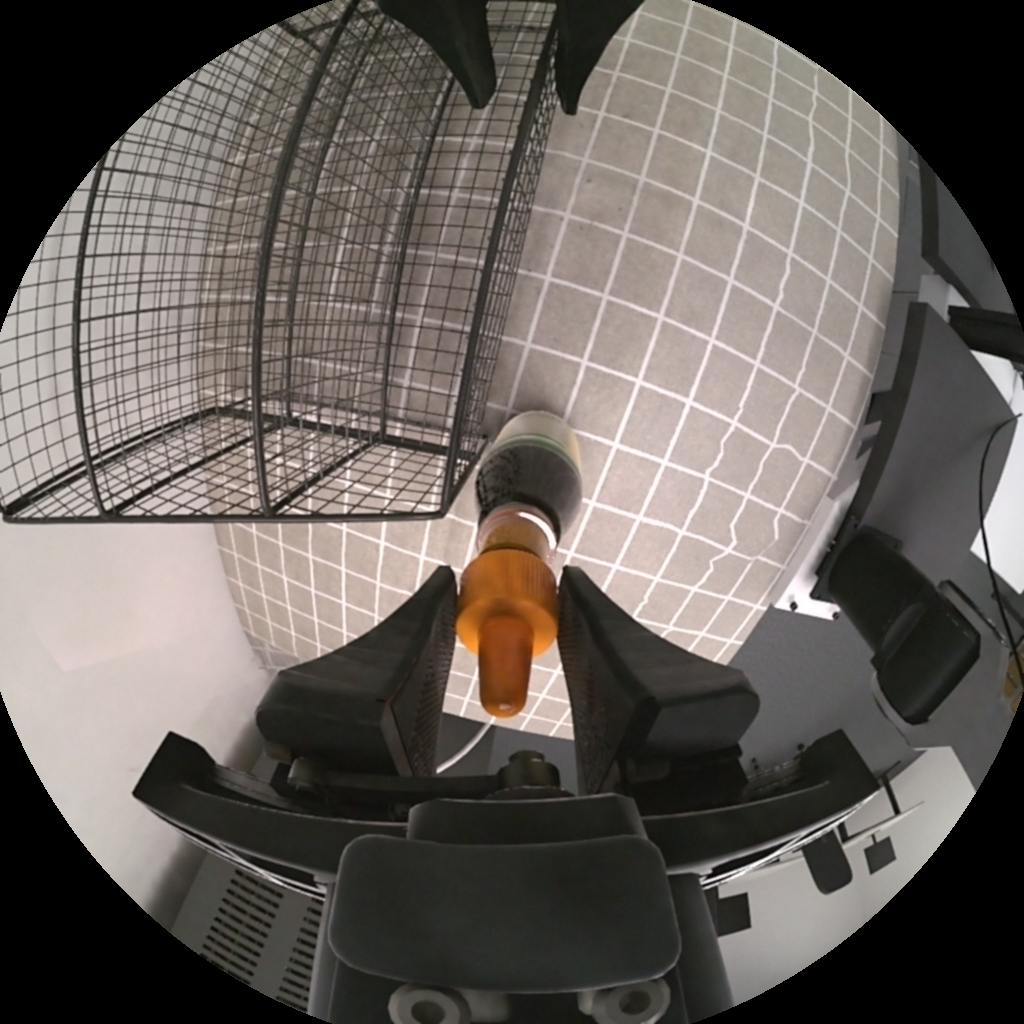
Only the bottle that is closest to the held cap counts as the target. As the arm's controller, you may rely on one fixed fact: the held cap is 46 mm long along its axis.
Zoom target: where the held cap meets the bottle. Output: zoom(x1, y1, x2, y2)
zoom(360, 510, 640, 790)
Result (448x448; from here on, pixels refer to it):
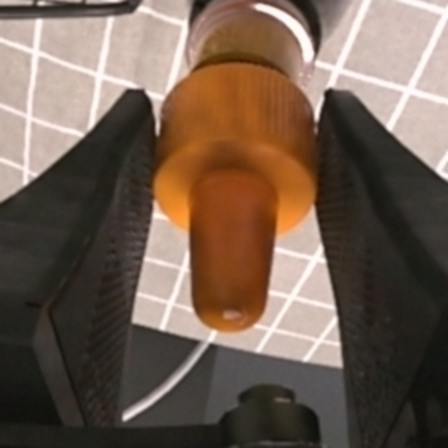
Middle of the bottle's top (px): [239, 101]
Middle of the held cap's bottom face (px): [237, 124]
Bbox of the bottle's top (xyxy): [182, 51, 298, 146]
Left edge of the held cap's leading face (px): [159, 112]
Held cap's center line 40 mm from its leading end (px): [227, 293]
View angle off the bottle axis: 36°
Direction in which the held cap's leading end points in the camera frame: [0.03, -0.51, 0.86]
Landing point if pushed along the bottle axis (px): [242, 101]

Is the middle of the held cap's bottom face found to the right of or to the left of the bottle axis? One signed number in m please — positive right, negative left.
0.001

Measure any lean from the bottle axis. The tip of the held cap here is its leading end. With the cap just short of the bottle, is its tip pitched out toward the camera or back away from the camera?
Out toward the camera

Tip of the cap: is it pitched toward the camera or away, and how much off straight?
Toward, 3°
